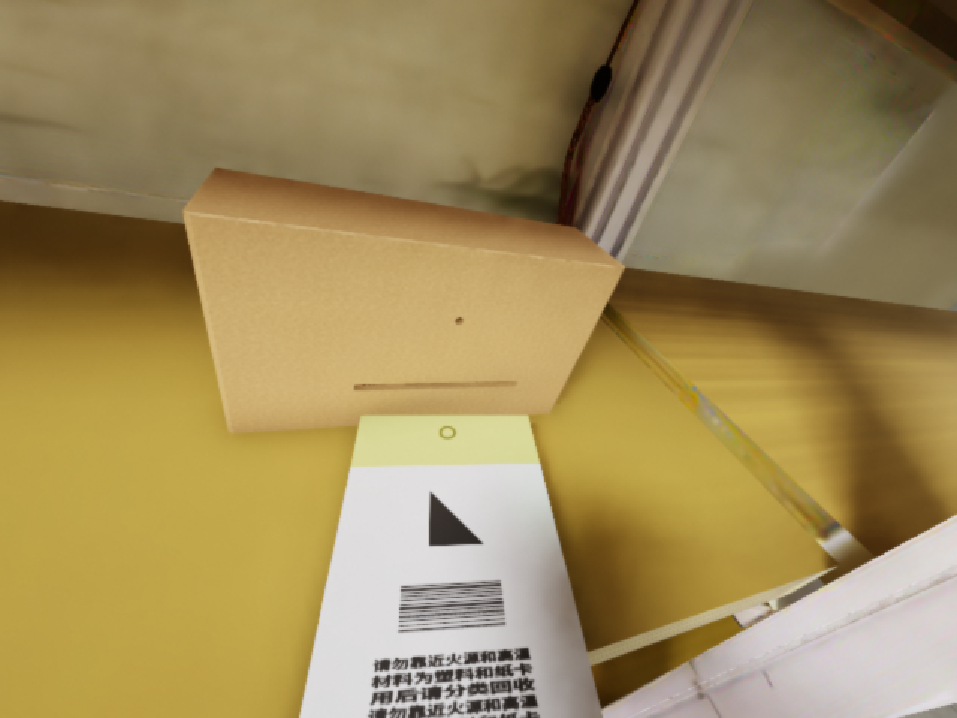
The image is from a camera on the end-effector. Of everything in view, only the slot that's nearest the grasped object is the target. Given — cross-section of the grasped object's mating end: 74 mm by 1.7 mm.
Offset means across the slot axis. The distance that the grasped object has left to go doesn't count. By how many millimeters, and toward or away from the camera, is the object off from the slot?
8.9 mm away from the camera.
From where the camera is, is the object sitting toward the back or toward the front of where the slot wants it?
back
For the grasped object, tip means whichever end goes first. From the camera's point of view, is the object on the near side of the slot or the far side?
The far side.
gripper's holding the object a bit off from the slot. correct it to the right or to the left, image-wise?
to the right
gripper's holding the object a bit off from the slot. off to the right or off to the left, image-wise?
to the left
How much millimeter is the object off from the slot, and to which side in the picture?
2.3 mm to the left
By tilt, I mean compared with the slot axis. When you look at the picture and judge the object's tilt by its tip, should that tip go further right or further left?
The tip should go further left.
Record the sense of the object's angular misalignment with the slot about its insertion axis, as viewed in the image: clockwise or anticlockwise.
anticlockwise
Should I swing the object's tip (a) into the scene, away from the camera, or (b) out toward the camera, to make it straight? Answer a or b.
b
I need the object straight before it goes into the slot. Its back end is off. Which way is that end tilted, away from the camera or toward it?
Toward the camera.
